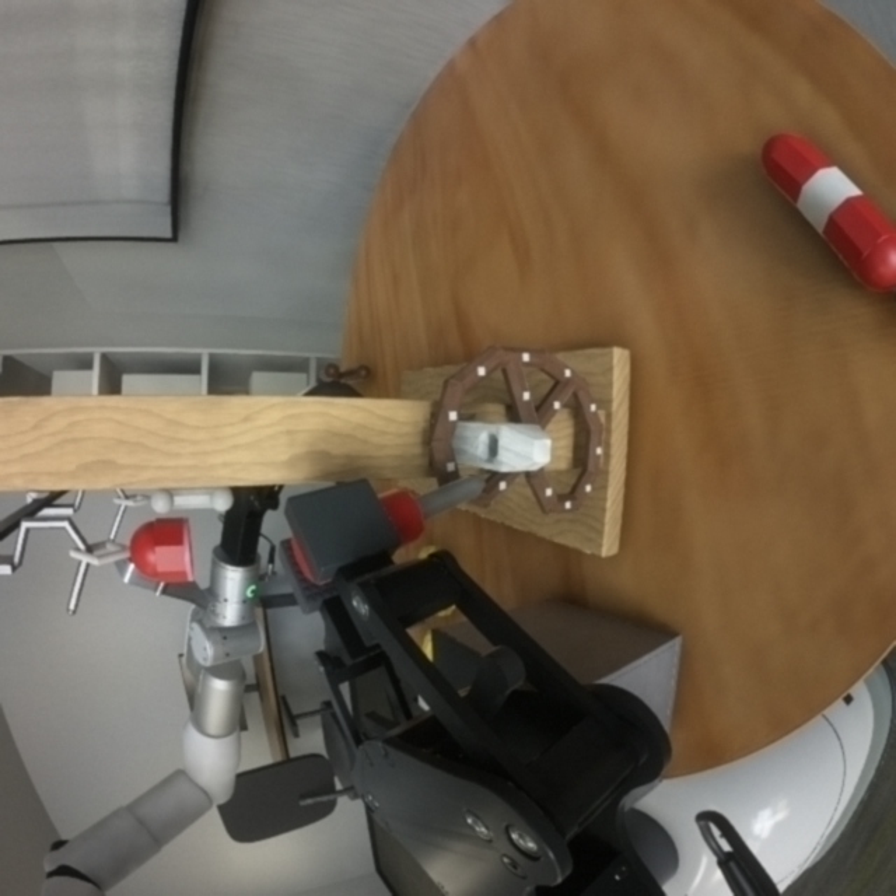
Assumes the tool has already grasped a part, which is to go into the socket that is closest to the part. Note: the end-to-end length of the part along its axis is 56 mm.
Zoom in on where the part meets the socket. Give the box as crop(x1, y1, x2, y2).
crop(370, 420, 520, 570)
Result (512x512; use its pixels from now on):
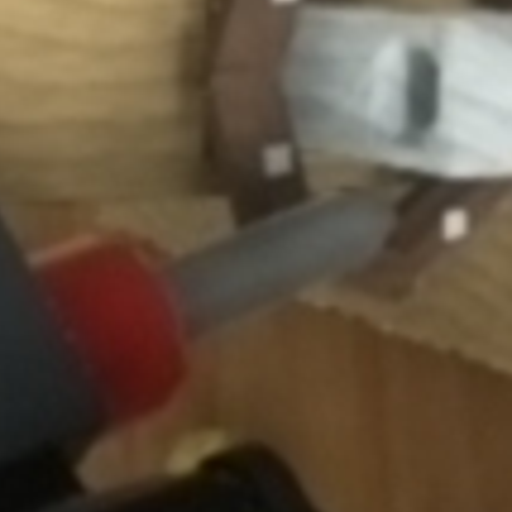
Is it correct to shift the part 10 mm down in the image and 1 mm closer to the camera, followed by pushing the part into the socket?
Not yet. That move goes the wrong way. Tilt the part's tail end 14.1° up in the image and 9.0° farther from the camera, pivoting on its leading end. Move the part 10 mm up in the image and 1 mm closer to the camera. Then push it straight in.
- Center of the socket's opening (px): (404, 89)
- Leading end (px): (386, 212)
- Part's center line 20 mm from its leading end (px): (203, 291)
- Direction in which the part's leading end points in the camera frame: [0.74, -0.25, 0.63]
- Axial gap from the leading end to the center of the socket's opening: 2 mm
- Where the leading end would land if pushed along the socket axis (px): (404, 211)
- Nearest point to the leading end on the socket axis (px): (386, 89)
